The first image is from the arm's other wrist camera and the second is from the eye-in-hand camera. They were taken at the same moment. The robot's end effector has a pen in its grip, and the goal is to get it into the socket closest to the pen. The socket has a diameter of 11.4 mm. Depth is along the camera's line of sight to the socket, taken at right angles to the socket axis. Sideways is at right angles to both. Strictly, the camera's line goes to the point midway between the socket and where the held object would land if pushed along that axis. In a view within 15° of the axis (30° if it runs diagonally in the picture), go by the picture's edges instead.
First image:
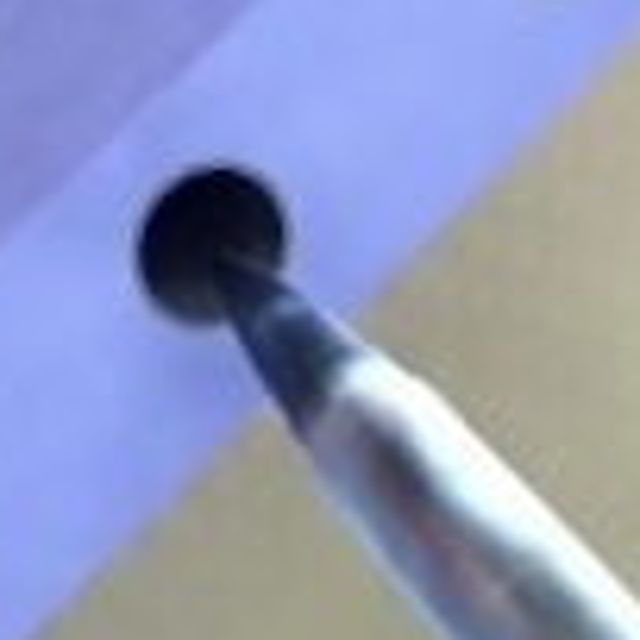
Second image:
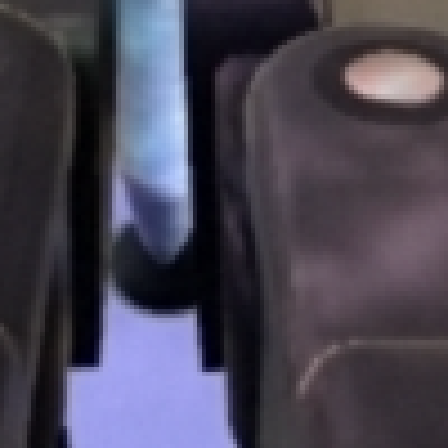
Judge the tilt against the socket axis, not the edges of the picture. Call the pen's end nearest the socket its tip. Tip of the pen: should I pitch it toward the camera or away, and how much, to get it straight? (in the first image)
Toward, 3°
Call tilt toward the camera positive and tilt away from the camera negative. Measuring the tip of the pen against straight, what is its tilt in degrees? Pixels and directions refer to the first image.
-3°
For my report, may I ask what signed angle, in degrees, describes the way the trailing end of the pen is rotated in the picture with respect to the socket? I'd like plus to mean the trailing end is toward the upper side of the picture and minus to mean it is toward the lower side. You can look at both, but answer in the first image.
-8°
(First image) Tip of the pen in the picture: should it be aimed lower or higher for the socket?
lower
